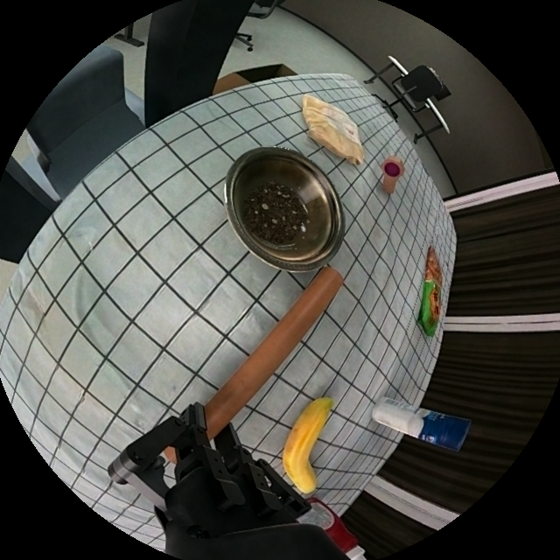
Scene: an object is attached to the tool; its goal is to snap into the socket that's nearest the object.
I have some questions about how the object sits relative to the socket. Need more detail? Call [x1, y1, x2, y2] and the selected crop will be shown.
[160, 110, 420, 370]
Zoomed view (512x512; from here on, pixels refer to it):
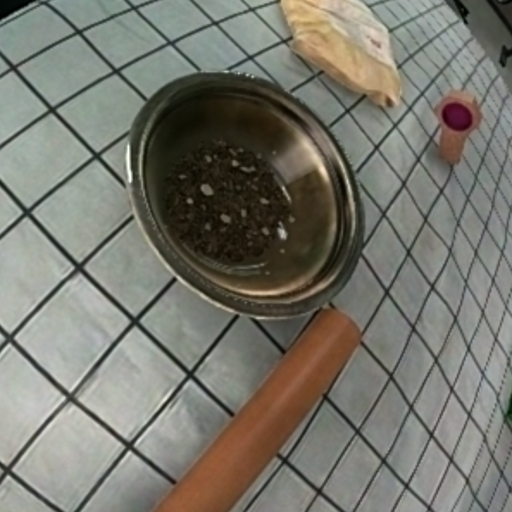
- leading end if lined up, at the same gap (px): (354, 332)
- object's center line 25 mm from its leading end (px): (313, 362)
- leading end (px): (340, 326)
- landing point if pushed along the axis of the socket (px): (449, 114)
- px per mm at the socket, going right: 1.1
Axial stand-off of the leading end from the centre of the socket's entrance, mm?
Can't tell exactly at this size: roughly 222 to 263 mm. A closer look would settle it.
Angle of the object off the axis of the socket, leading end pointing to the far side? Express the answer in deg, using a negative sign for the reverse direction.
0
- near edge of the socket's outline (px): (462, 105)
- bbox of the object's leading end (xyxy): [319, 307, 362, 343]
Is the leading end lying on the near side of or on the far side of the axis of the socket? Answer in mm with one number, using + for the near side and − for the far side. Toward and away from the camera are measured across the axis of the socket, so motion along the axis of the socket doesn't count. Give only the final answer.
-1
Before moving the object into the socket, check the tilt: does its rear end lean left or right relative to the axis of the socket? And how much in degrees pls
left, 6°
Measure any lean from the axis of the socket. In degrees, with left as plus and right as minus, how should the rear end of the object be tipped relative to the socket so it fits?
-6°
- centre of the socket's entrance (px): (456, 117)
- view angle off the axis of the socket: 26°
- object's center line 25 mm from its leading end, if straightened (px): (318, 365)
